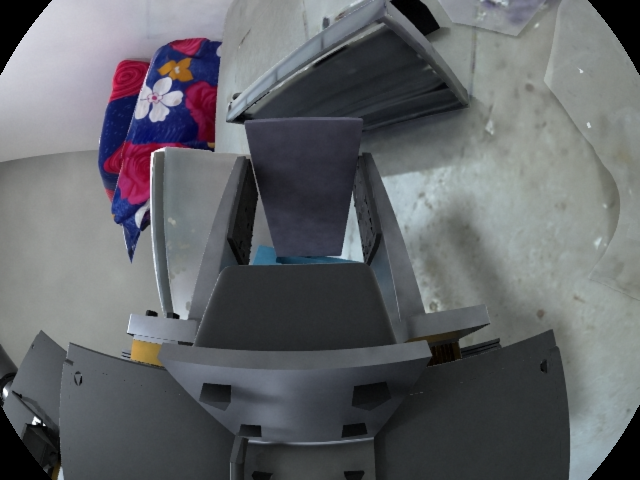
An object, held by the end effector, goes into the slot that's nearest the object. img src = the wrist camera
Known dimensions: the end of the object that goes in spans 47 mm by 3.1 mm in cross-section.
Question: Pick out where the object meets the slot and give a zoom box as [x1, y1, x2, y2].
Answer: [160, 60, 400, 300]
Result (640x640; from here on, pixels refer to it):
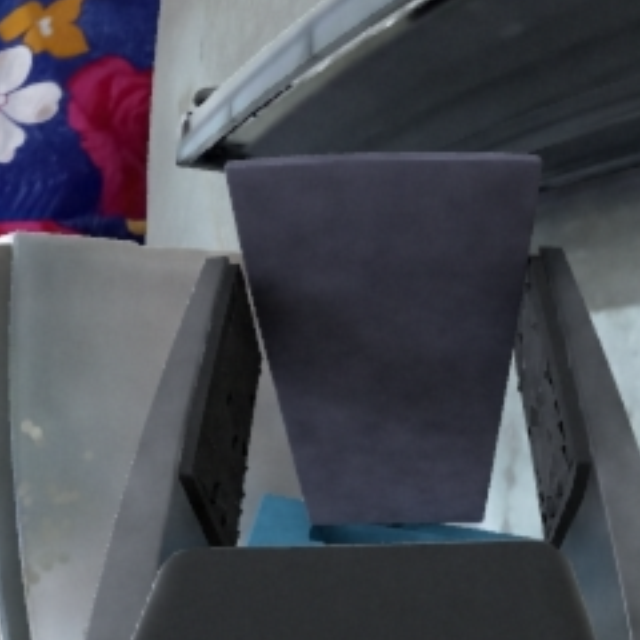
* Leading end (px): (396, 520)
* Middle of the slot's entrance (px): (403, 542)
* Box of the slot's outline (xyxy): [307, 513, 501, 572]
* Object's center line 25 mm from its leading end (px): (394, 469)
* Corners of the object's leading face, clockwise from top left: (311, 517), (482, 514), (482, 523), (310, 526)
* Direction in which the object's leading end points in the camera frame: [-0.02, 0.54, 0.84]
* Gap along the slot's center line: 3.1 mm
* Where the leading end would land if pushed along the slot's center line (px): (396, 526)
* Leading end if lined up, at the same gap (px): (403, 537)
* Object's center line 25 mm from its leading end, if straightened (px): (394, 469)

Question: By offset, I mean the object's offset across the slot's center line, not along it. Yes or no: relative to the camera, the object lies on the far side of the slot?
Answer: Yes

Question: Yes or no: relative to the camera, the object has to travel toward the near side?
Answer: Yes

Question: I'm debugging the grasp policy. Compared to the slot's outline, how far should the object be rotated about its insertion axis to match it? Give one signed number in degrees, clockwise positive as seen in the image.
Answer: 12°

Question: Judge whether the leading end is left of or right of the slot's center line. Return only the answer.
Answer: Left
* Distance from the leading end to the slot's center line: 5.5 mm
